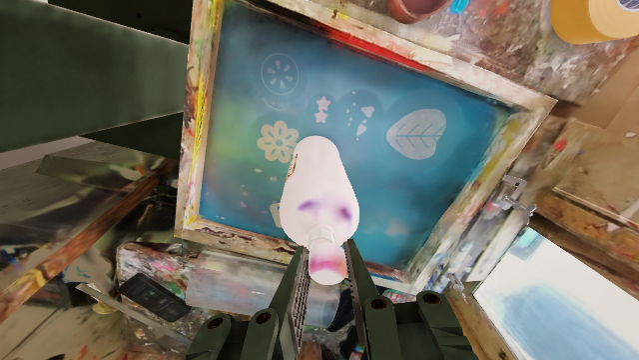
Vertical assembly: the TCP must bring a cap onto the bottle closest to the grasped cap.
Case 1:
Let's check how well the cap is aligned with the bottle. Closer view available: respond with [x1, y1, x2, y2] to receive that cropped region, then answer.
[270, 200, 370, 300]
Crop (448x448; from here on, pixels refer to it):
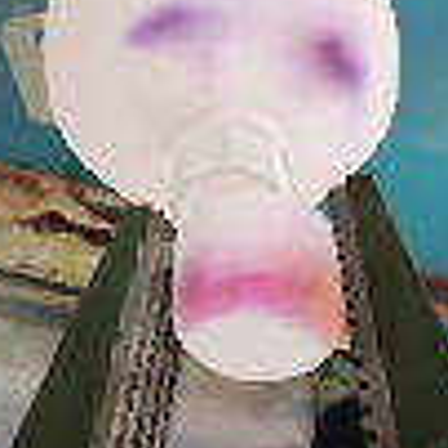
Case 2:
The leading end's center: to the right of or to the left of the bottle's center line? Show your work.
Leading end at (256, 251), bottle at (229, 214)
Gap along the axis ≈ 14.5 mm
Pushed straight on, it lands at (252, 192)
Its miss has a component of 24.0 px right
Scale that way ≈ 5.45 px/mm
Offset = 24.0 / 5.45 = 4.4 mm
Answer: right
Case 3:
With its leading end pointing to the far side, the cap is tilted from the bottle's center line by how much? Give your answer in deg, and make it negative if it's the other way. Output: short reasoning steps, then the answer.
Leading end at (256, 251)
10 mm back along its center line: (259, 298)
If it were straight, that would be at (259, 297)
The difference has a component of 1.3 px to the far side
At about 4.74 px/mm, that's 1.3 / 4.74 = 0.3 mm
Its rear end leans asin(0.3 / 10) = 2° that way, so its leading end points to the near side
Answer: -2
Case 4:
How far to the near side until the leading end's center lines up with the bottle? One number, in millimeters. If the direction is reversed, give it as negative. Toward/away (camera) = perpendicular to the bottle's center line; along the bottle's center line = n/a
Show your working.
Leading end at (256, 251), bottle at (229, 214)
Gap along the axis ≈ 14.5 mm
Pushed straight on, it lands at (252, 192)
Its miss has a component of 20.7 px to the near side
Scale that way ≈ 4.34 px/mm
Offset = 20.7 / 4.34 = 4.8 mm
Answer: -4.8
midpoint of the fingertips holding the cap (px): (257, 263)
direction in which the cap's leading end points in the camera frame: [-0.01, -0.44, 0.90]
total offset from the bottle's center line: 6.5 mm
